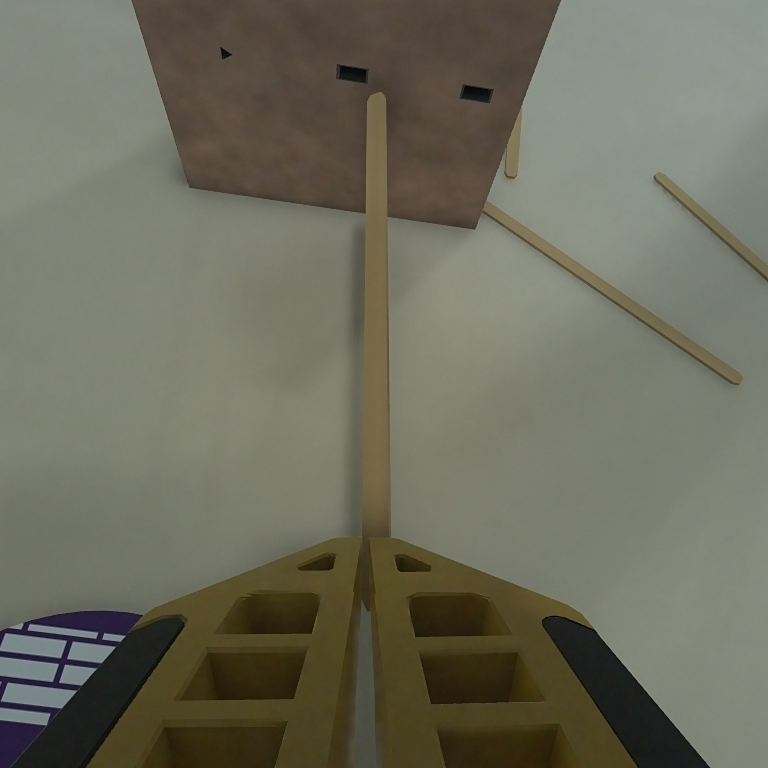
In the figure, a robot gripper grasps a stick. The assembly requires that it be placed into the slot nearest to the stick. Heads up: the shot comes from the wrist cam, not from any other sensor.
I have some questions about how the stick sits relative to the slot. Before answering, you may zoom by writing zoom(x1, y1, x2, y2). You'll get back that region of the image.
zoom(290, 40, 440, 190)
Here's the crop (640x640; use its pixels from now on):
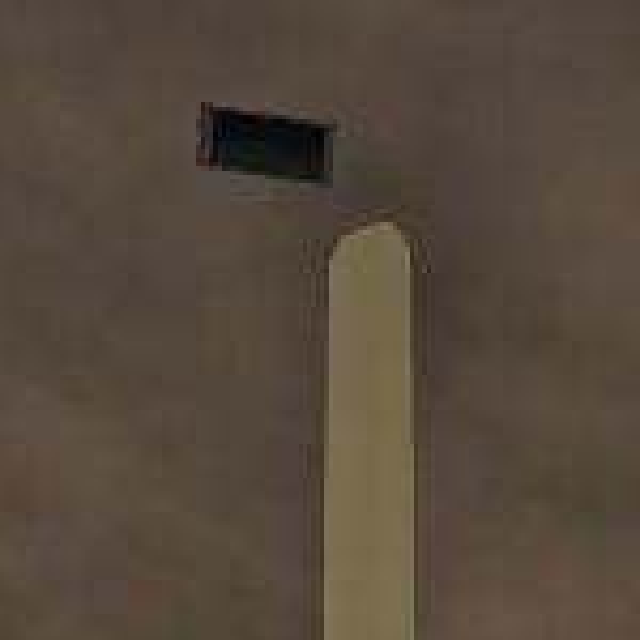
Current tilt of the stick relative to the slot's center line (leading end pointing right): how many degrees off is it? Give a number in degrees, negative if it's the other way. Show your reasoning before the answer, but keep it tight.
Leading end at (369, 235)
30 mm back along its center line: (369, 554)
If it were straight, that would be at (321, 546)
The difference has a component of 48.7 px right
At about 15.93 px/mm, that's 48.7 / 15.93 = 3.1 mm
Its rear end leans asin(3.1 / 30) = 6° that way, so its leading end points left
Answer: -6
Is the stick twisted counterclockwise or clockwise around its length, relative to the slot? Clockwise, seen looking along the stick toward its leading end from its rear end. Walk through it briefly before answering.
Across its leading end, its midline runs from (337, 247) to (401, 223)
Matched to the slot, that would run from (334, 232) to (403, 238)
So it's rolled about 27° counterclockwise
Answer: counterclockwise
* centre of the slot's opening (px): (265, 145)
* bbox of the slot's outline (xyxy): [207, 108, 325, 181]
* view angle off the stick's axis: 36°
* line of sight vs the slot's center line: 34°
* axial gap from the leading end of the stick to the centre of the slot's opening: 8.5 mm
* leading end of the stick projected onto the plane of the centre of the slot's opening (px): (381, 157)
